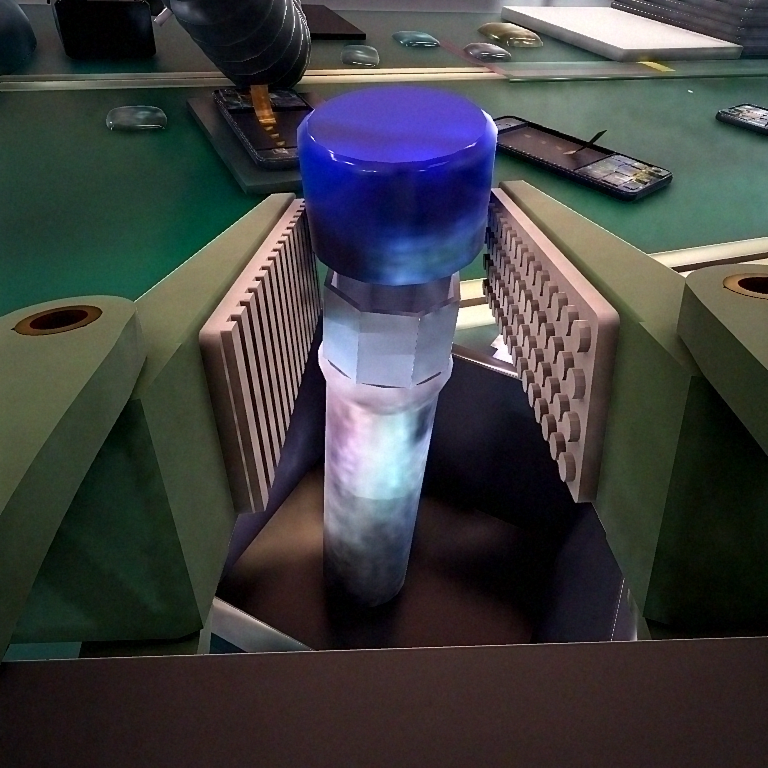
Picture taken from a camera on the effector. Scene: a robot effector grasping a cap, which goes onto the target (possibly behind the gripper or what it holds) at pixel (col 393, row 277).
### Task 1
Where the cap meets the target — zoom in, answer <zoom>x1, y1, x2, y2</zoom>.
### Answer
<zoom>230, 80, 530, 380</zoom>
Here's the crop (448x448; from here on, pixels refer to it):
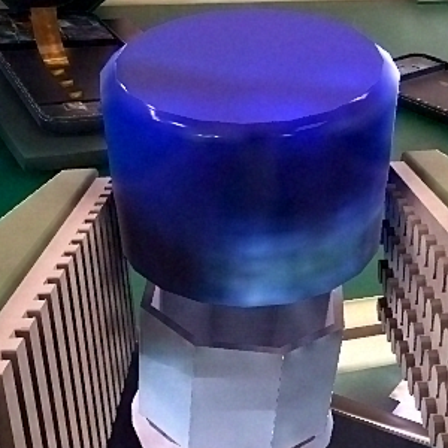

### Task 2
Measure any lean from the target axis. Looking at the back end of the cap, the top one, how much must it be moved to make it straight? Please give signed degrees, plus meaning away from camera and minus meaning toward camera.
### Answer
+6°

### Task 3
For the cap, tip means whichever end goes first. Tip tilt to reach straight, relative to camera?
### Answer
6° toward the camera.

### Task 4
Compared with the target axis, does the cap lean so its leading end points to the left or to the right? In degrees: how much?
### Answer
5° right

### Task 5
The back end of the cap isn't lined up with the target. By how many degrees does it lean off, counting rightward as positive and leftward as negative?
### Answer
-5°

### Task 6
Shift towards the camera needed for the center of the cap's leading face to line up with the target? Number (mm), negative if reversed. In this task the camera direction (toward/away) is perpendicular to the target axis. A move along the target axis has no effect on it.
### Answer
+2

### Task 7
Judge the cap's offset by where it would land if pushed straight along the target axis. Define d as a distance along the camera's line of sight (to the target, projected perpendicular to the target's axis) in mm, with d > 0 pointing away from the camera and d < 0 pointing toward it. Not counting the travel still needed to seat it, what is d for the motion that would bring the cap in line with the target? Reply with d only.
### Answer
-2
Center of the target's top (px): (244, 294)
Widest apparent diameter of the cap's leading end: 262 px
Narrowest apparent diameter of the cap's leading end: 145 px
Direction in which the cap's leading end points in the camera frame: [0.02, 0.69, 0.73]
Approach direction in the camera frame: [-0.08, 0.76, 0.65]
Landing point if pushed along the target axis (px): (243, 286)
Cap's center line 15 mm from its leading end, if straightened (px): (261, 111)
